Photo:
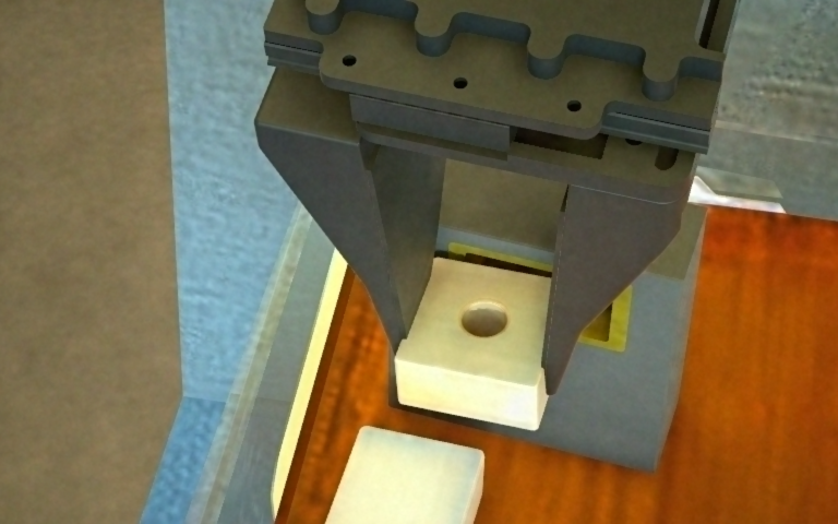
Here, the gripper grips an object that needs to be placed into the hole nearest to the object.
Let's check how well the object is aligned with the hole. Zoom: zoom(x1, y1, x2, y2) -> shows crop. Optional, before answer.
zoom(270, 120, 640, 490)
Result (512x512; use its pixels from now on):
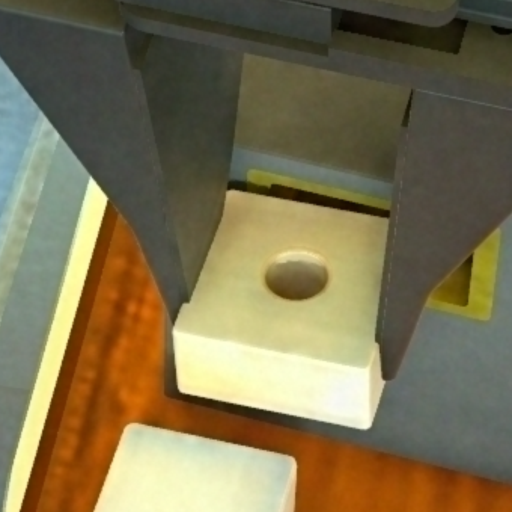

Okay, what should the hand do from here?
Tilt the object's rear end 2 deg to the left and 4 deg toward the viewer, pivoting on its leading end. Twist it 3 deg clockwise, as seen from its rear end. Move the object 7.5 mm to the right. Then push it straight in.

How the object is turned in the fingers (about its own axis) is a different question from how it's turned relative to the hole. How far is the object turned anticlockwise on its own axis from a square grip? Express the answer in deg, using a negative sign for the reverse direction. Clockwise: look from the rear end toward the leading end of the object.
3

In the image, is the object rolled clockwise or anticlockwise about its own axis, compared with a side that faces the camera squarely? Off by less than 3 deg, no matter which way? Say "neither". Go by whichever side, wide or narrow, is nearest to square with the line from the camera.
anticlockwise

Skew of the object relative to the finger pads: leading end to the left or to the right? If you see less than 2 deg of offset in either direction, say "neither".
neither
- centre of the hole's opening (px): (369, 245)
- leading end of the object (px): (322, 235)
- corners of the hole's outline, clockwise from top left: (270, 182), (476, 230), (467, 307), (267, 259)
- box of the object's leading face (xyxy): [226, 186, 417, 284]
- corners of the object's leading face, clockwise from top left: (226, 186), (417, 221), (417, 284), (230, 248)
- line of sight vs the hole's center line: 47 deg
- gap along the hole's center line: 1.5 mm
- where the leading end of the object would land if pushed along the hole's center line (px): (324, 228)
